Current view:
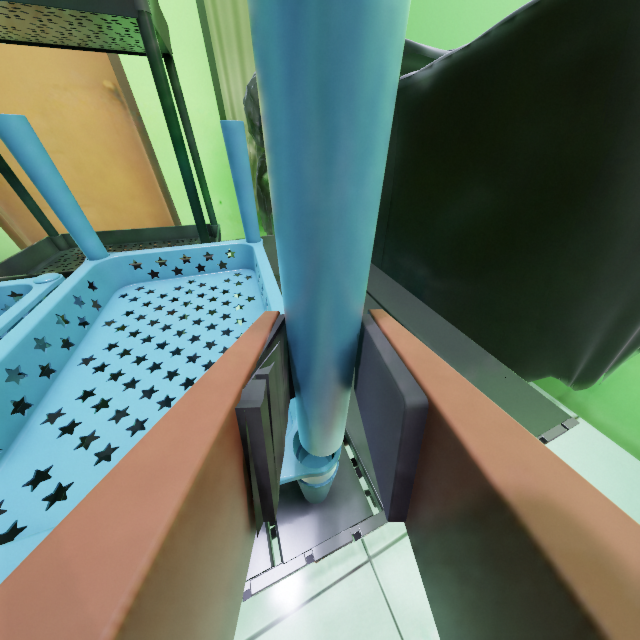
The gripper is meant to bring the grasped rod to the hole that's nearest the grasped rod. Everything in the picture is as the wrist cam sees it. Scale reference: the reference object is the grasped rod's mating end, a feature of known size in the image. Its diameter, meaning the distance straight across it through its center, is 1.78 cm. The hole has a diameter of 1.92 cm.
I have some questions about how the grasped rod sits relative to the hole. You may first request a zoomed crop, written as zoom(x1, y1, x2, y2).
zoom(180, 280, 430, 530)
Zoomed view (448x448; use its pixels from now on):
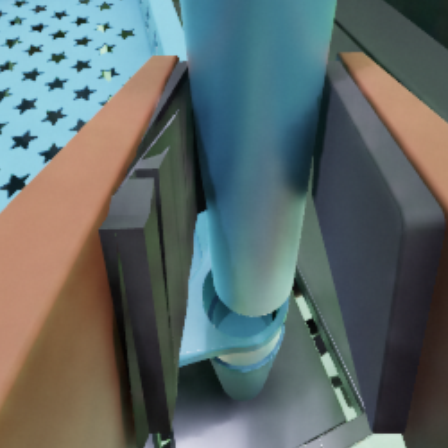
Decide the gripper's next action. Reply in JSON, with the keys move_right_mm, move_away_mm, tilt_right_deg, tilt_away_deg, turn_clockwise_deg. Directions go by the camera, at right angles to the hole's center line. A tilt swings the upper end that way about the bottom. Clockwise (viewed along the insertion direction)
{"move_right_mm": -2.6, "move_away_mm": 1.9, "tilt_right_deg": 0, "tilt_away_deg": -6, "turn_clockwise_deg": 0}
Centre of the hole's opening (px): (241, 291)
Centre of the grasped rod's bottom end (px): (253, 276)
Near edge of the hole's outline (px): (241, 337)
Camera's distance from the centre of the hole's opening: 11.1 cm
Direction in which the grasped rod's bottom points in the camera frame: [-0.01, 0.83, 0.56]
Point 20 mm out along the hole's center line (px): (241, 252)
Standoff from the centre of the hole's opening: 12.8 mm
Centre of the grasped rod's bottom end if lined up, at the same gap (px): (241, 267)
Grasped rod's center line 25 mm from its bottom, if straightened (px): (255, 215)
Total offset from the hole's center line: 3.2 mm
